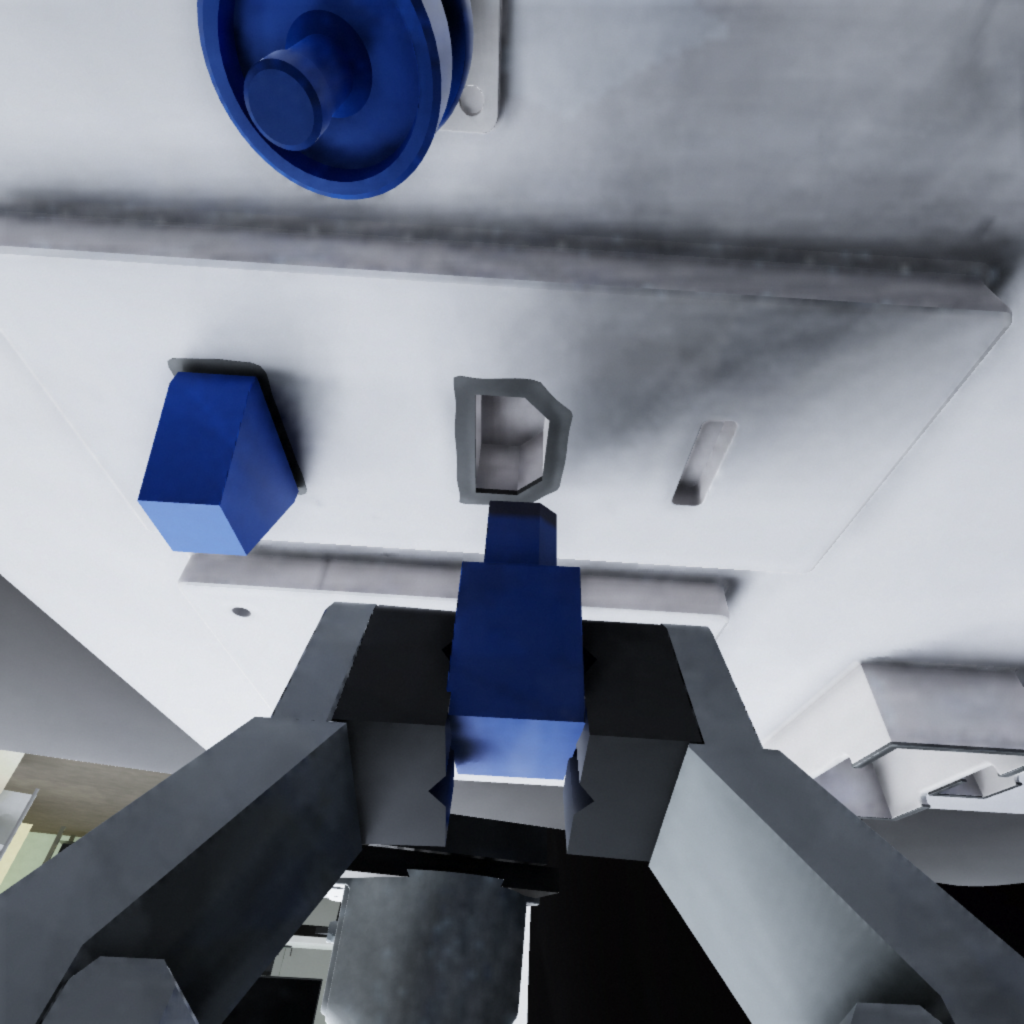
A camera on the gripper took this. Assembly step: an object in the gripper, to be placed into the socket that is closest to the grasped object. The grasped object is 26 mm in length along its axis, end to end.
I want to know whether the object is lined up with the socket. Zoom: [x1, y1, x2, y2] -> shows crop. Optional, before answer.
[110, 160, 720, 770]
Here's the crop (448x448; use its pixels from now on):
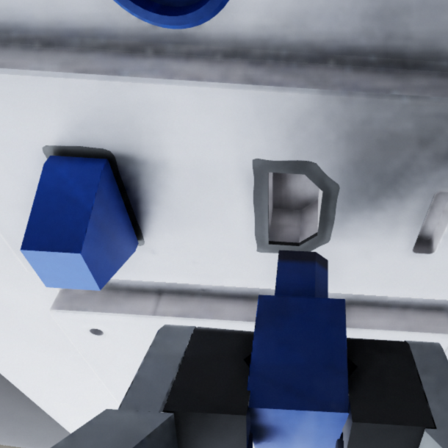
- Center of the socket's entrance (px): (294, 213)
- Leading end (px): (302, 280)
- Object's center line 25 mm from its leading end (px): (295, 427)
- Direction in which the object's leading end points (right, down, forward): [0.05, -0.78, 0.62]
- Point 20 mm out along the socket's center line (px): (288, 299)
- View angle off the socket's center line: 43 degrees
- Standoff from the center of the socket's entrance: 12.9 mm
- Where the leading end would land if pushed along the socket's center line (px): (304, 228)
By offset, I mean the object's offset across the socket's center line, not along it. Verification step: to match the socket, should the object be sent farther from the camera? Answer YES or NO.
NO
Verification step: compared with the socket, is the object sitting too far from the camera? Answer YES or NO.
YES
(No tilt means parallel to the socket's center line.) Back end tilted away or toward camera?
away
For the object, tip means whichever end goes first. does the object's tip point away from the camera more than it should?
no
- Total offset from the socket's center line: 4.5 mm
